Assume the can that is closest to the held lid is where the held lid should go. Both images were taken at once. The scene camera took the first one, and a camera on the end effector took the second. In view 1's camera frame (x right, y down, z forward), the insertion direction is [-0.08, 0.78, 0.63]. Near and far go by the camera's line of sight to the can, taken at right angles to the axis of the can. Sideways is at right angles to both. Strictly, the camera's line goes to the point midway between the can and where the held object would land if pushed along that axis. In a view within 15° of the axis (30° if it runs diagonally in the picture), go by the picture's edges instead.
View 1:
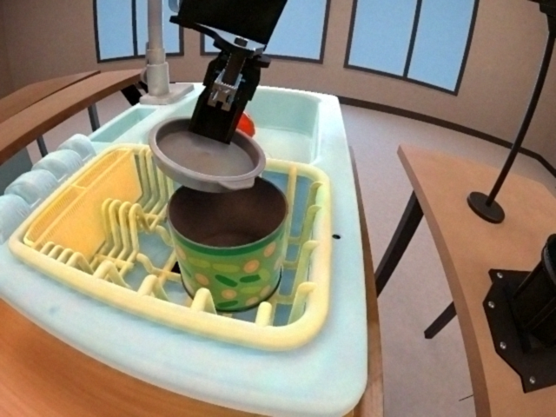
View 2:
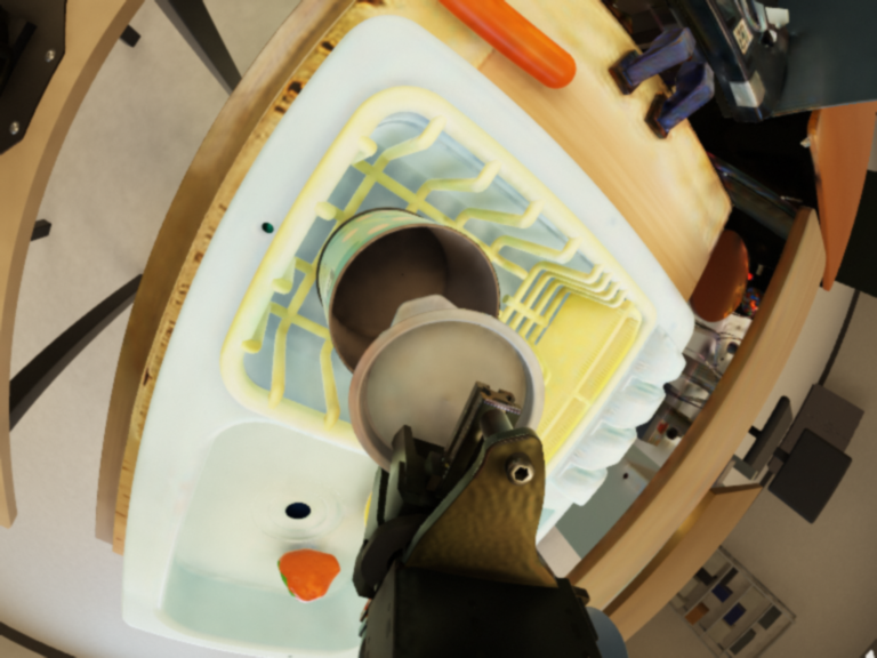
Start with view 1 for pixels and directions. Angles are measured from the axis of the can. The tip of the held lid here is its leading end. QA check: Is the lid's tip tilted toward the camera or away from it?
The tip is tilted 4° away from the camera.

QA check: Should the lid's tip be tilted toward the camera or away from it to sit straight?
The tip should be tilted 4° toward the camera.

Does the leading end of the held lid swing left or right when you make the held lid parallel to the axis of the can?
right

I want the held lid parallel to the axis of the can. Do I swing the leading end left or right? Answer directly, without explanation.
right

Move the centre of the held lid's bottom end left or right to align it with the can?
right

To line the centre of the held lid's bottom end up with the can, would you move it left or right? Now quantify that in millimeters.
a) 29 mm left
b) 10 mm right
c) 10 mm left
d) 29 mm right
b

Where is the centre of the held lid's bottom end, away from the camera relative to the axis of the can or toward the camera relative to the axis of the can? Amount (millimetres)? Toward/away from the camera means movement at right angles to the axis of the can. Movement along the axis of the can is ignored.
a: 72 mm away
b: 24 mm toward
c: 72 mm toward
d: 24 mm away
d

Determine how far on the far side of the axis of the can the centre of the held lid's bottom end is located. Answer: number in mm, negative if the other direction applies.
24
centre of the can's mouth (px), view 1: (226, 203)
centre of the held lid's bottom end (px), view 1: (204, 158)
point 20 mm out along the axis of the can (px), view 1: (225, 170)
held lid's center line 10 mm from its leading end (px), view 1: (208, 143)
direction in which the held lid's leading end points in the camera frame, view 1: [-0.37, 0.72, 0.58]
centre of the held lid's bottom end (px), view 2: (446, 395)
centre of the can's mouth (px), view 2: (419, 314)
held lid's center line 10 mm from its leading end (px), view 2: (448, 408)
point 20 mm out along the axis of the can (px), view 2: (439, 335)
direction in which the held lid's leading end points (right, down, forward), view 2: [-0.07, -0.26, 0.96]
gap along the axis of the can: 14 mm
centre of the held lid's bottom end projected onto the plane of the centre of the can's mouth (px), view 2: (432, 376)
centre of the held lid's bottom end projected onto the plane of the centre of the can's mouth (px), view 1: (206, 180)

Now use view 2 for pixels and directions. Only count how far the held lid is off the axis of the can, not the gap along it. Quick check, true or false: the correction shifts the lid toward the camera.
True

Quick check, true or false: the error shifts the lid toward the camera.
False
